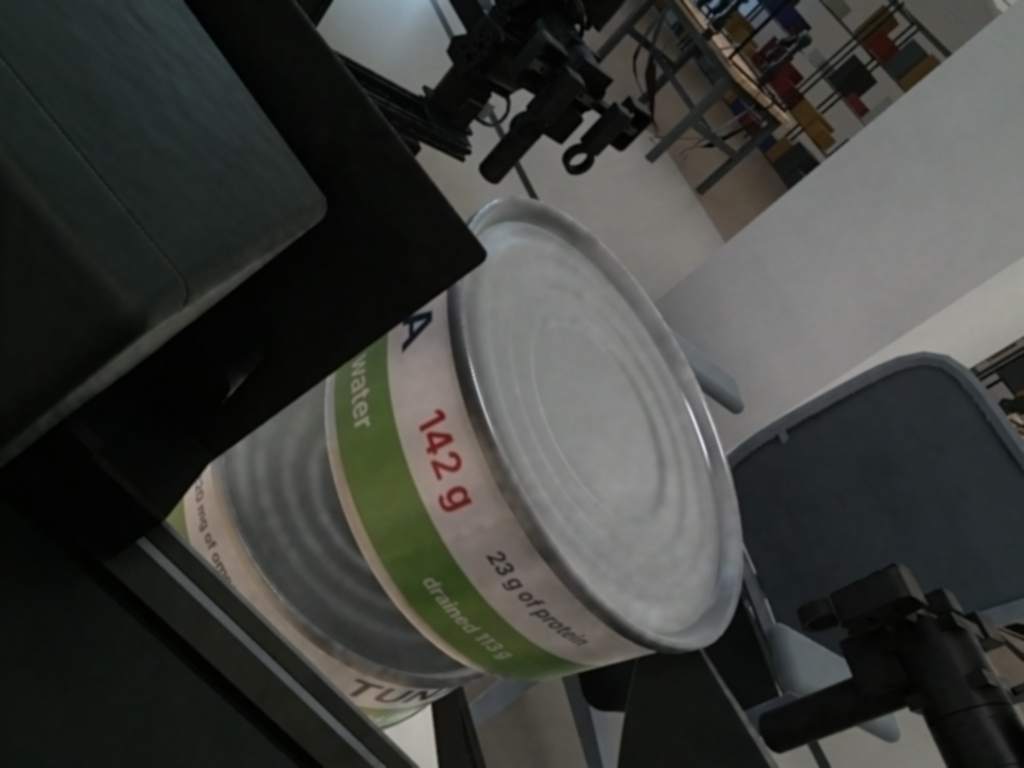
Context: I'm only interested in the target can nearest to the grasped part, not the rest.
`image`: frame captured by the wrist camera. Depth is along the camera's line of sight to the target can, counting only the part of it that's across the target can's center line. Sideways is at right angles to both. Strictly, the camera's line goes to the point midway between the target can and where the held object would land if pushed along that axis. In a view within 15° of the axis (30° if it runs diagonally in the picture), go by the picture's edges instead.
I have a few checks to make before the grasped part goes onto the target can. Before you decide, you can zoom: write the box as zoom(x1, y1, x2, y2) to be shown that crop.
zoom(0, 130, 630, 760)
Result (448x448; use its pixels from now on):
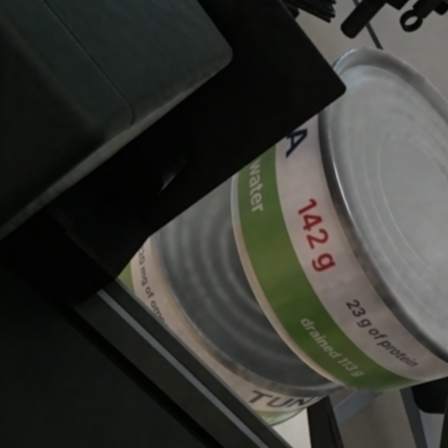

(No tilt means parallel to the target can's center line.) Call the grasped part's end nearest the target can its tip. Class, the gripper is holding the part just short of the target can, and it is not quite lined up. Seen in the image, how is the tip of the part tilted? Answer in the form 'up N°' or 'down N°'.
up 11°

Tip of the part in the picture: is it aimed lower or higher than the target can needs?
higher

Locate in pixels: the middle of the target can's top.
(289, 253)

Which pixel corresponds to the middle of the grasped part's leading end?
(342, 242)

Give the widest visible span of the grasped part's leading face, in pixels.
289 px

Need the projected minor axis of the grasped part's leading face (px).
173 px

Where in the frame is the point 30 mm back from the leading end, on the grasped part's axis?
(427, 202)

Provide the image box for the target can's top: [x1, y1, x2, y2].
[154, 142, 392, 392]

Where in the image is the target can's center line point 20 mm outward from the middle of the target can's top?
(329, 218)

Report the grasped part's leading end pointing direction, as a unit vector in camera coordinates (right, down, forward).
[-0.76, 0.40, 0.51]

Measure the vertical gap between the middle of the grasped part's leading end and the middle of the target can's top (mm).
19.1 mm

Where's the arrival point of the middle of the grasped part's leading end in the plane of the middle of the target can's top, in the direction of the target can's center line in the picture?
(303, 274)
